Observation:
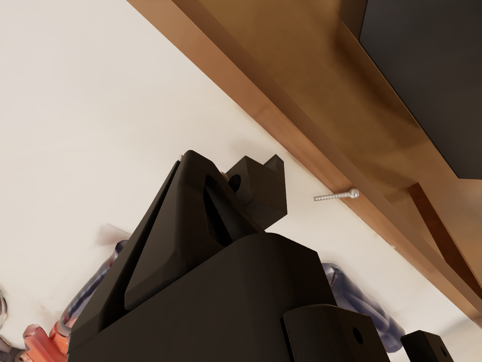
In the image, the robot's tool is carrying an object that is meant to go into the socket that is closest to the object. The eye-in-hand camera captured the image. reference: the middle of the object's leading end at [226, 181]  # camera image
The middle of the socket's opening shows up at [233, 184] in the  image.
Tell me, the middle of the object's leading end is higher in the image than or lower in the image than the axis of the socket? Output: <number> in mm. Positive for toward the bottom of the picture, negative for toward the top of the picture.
0

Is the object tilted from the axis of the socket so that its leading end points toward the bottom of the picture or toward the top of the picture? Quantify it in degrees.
1° down

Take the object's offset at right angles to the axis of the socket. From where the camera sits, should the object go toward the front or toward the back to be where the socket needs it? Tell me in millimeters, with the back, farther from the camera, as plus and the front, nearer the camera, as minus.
-3 mm

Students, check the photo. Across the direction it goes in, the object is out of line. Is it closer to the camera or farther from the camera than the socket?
Farther
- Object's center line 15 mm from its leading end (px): [200, 168]
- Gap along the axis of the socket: 3 mm
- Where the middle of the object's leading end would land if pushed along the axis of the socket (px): [230, 183]
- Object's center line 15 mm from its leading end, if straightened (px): [200, 169]
